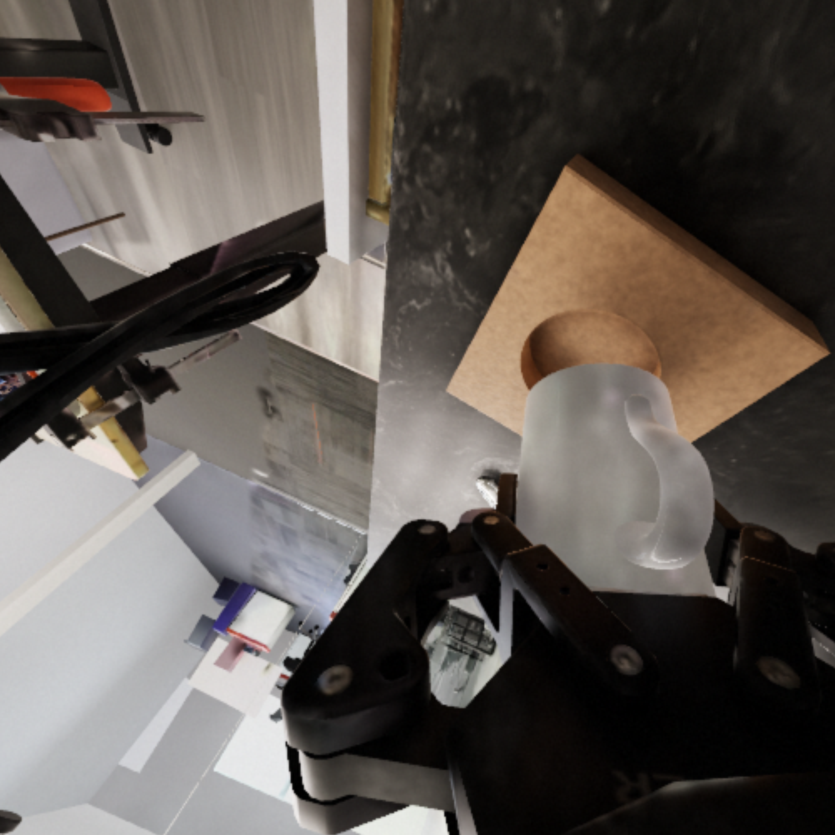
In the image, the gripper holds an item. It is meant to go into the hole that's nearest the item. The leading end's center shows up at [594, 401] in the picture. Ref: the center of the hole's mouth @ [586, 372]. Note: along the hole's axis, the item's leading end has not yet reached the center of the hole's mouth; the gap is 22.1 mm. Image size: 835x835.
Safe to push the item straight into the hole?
No. Swing the item's back end 13.0 degrees left and 18.6 degrees towards the camera, pivoting on its leading end. Move the item 7 mm left. Then push it straight in.
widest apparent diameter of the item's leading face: 141 px
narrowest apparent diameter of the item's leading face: 69 px
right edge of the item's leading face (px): [664, 402]
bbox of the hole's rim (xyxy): [520, 309, 660, 423]
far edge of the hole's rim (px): [576, 421]
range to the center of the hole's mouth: 19.7 cm
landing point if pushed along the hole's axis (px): [600, 373]
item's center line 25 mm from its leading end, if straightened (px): [586, 438]
